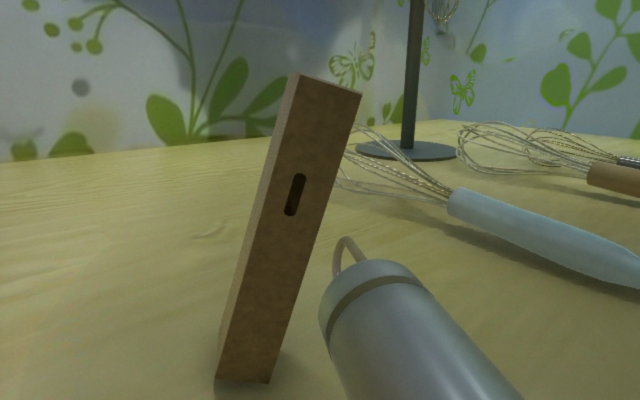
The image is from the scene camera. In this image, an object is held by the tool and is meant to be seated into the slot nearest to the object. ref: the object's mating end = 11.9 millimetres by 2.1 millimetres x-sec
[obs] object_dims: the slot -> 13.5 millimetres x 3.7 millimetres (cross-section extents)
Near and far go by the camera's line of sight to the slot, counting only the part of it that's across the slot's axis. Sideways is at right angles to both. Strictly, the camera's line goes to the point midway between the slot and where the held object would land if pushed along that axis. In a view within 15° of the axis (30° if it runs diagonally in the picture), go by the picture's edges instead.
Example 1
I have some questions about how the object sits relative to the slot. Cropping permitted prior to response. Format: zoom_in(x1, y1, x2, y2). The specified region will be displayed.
zoom_in(240, 140, 500, 400)
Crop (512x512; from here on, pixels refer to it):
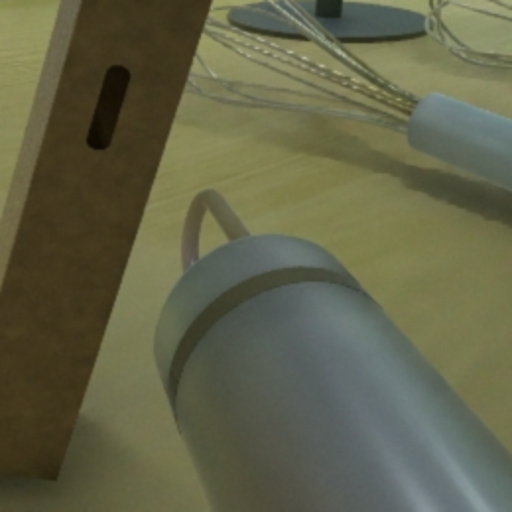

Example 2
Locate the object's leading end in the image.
(190, 218)

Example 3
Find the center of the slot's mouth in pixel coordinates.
(108, 108)

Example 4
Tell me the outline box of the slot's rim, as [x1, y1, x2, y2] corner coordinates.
[86, 65, 130, 150]

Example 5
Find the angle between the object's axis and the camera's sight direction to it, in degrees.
31°

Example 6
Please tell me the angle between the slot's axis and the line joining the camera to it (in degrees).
18°

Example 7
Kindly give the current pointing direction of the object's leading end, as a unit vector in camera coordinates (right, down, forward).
[-0.23, -0.33, 0.92]

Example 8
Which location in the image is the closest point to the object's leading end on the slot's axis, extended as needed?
(142, 185)

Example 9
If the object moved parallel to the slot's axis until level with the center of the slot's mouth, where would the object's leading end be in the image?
(145, 135)

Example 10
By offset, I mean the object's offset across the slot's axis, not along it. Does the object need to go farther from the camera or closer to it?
Closer to the camera, by 6.6 mm.

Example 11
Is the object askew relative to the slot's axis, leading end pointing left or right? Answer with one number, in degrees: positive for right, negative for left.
-1

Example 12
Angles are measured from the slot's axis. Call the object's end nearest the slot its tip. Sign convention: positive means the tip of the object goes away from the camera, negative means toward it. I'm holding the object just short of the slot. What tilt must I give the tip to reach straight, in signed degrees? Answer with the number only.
3

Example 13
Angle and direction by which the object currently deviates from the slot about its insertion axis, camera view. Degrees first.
6° counterclockwise

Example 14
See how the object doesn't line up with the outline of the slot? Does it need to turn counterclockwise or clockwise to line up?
clockwise
